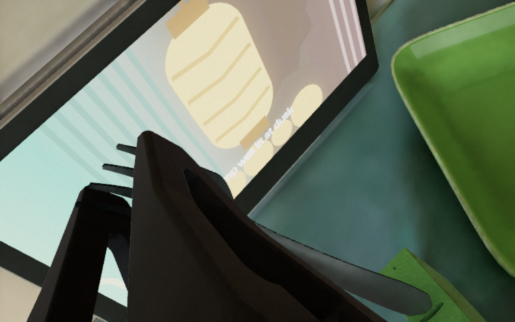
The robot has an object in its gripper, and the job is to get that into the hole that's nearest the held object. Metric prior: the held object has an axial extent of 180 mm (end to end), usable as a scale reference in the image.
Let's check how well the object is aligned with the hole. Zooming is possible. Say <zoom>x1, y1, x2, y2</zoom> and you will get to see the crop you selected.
<zoom>340, 172, 490, 322</zoom>
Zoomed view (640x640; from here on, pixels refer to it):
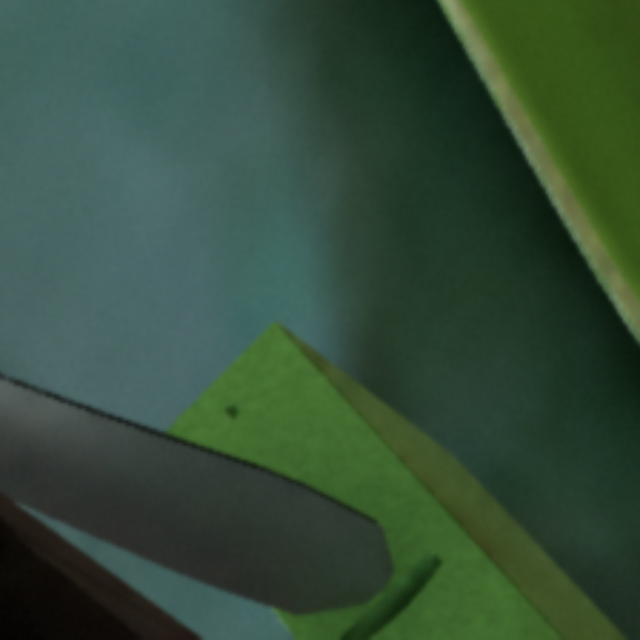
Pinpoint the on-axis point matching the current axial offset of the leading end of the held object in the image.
(330, 562)
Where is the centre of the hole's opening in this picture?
(391, 603)
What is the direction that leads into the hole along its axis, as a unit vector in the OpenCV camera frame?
[0.71, 0.52, 0.47]
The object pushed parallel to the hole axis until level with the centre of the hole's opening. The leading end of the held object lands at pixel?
(437, 628)
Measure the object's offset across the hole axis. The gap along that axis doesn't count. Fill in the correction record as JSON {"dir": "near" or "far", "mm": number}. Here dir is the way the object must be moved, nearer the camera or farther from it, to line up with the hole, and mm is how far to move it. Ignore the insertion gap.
{"dir": "far", "mm": 6.7}
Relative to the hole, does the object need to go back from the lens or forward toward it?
Back from the lens, 6.7 mm.
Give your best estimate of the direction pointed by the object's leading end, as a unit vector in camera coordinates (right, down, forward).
[0.70, 0.40, 0.59]
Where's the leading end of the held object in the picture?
(375, 586)
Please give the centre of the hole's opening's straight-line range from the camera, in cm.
26.6 cm
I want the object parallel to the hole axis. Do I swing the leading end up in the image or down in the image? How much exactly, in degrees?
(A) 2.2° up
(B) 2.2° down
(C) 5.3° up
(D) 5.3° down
D
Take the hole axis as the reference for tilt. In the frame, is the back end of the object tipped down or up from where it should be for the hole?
down
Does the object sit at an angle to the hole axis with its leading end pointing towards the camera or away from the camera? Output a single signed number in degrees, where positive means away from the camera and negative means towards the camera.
7.8
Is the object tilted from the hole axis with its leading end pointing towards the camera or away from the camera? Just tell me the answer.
Away
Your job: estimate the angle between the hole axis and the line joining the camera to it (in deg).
35.3°
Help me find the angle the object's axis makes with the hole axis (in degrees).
9.5°
